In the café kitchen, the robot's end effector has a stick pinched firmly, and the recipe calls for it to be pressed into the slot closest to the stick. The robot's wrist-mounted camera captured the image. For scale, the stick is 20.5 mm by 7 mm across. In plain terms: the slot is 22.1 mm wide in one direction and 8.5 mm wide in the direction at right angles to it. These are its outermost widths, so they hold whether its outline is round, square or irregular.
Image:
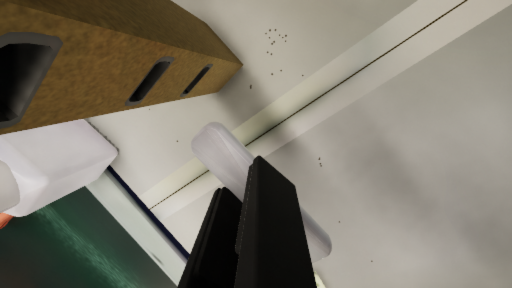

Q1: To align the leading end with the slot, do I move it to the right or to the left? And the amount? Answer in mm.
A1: left, 1.0 mm
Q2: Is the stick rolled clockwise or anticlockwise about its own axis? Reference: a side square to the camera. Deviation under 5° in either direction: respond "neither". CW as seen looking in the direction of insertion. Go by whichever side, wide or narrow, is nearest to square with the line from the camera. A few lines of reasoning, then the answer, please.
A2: Across its leading end, its midline runs from (190,140) to (209,120)
Square to the camera, that would run from (187,141) to (211,120)
So it's rolled about 32° anticlockwise
So: anticlockwise
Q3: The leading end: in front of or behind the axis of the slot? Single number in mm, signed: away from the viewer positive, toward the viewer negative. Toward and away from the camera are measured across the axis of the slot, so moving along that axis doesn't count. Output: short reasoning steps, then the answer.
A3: Leading end at (199,130), slot at (148,82)
Gap along the axis ≈ 25.5 mm
Pushed straight in, it lands at (158,89)
Its miss has a component of 11.5 px away from the viewer
Scale that way ≈ 0.98 px/mm
Offset = 11.5 / 0.98 = 11.7 mm
So: 11.7
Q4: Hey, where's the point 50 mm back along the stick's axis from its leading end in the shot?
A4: (272,205)
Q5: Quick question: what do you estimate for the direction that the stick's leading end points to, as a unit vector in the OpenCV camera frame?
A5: [-0.68, -0.72, -0.12]
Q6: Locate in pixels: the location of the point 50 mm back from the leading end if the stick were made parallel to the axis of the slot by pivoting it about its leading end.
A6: (272,205)
